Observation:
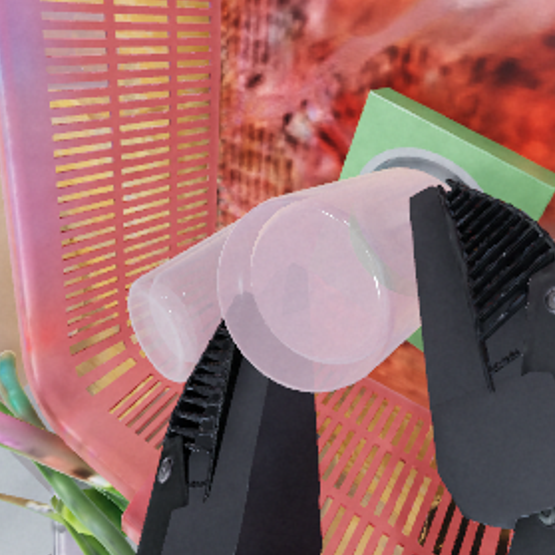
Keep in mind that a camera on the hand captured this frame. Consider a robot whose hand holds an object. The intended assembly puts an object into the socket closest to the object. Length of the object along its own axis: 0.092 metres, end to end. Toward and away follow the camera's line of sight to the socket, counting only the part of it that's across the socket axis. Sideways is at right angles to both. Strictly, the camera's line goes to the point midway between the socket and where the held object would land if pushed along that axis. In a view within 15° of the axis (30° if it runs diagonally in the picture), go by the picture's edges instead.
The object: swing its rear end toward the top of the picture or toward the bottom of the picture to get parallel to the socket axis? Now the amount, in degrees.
6 degrees down

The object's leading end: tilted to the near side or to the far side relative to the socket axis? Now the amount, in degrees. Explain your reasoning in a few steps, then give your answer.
If it were straight, the object would be seen about 35° from end-on
It's seen about 21° from end-on
Its rear end leans 35 - 21 = 14° to the near side, so its leading end points to the far side
Final answer: 14 degrees to the far side
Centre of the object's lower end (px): (408, 233)
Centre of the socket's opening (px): (421, 219)
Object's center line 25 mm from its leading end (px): (388, 243)
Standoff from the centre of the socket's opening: 16.8 mm
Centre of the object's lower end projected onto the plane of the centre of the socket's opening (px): (422, 219)
